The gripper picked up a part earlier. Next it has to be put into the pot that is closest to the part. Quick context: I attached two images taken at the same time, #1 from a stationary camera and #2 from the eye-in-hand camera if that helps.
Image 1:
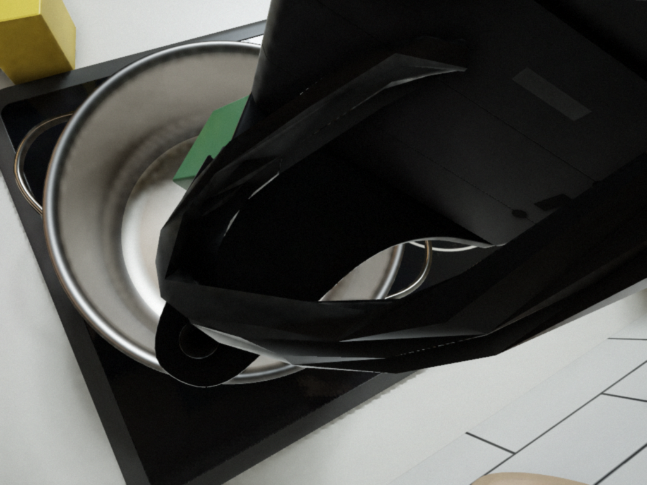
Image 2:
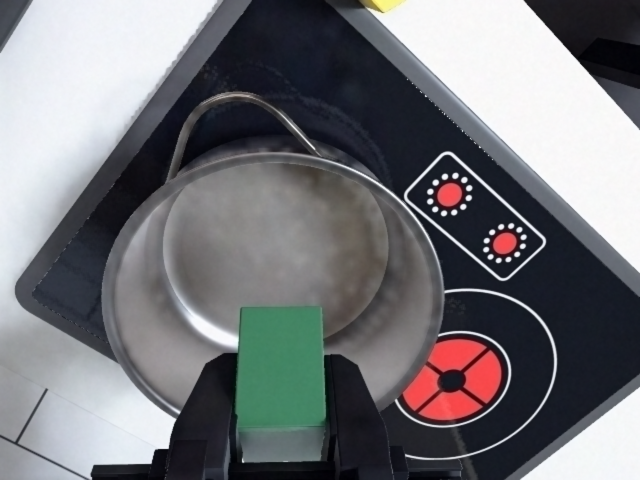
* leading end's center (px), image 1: (243, 181)
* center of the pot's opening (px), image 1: (241, 197)
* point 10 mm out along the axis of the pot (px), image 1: (242, 187)
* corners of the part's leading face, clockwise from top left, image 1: (213, 109), (301, 181), (270, 244), (170, 181)
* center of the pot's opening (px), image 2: (276, 316)
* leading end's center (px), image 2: (282, 332)
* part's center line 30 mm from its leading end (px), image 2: (281, 421)
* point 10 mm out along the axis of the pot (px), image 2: (276, 332)
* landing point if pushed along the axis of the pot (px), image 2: (281, 315)
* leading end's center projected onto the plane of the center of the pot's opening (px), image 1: (242, 192)

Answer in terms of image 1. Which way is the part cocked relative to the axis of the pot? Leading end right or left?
left

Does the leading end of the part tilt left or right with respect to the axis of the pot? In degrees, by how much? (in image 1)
left, 27°

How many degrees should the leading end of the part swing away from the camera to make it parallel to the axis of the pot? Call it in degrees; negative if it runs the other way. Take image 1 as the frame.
-13

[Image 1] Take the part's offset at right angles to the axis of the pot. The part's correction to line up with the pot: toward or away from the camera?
Toward

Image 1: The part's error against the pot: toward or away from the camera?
Away
